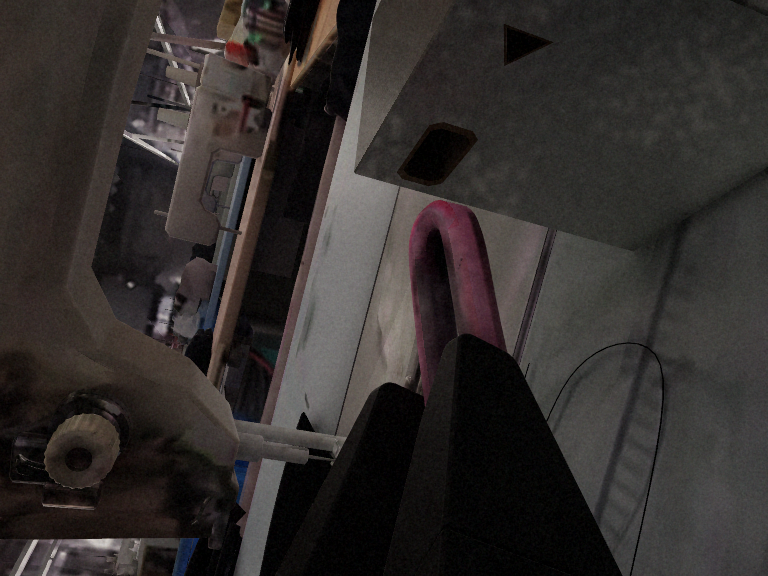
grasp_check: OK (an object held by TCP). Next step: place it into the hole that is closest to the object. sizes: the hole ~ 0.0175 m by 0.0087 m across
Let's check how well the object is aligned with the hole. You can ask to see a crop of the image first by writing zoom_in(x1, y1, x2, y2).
zoom_in(230, 20, 610, 400)
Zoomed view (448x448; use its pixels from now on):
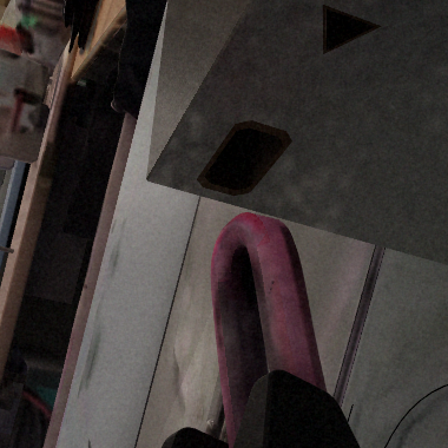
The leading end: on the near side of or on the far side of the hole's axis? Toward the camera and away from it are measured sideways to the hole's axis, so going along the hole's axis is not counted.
Near side
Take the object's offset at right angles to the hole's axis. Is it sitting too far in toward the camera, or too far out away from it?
Too far in toward the camera
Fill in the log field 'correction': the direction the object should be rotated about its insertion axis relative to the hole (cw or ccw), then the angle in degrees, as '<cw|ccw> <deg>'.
ccw 10
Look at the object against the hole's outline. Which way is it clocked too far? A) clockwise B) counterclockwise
A
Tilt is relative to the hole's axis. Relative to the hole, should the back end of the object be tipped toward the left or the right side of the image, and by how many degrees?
Toward the left side, 11 degrees
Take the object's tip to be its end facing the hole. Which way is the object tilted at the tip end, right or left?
Left
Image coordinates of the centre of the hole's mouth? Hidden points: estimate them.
(242, 161)
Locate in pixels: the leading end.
(244, 221)
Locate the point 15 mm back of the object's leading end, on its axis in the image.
(259, 304)
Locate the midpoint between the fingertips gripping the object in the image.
(247, 420)
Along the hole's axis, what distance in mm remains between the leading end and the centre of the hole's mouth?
16.0 mm
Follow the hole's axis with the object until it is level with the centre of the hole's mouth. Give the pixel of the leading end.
(249, 140)
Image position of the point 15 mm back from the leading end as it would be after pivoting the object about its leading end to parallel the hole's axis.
(240, 305)
